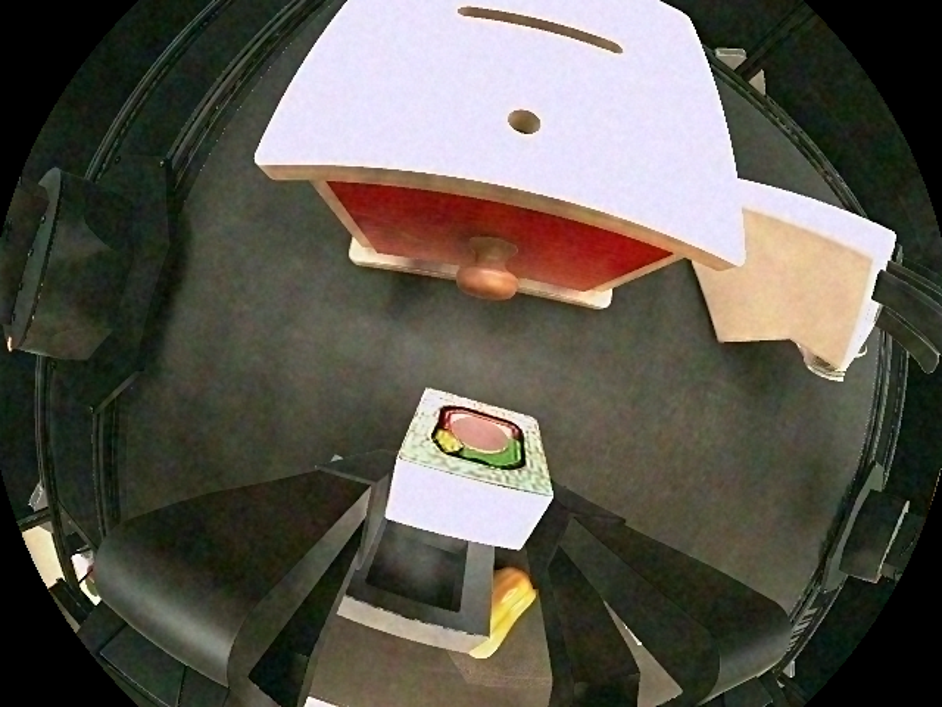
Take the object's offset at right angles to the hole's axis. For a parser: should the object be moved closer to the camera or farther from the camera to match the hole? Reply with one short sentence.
It should be moved farther from the camera.
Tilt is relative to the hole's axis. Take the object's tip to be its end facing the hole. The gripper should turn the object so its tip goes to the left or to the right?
So the tip goes to the left.
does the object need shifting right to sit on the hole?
yes
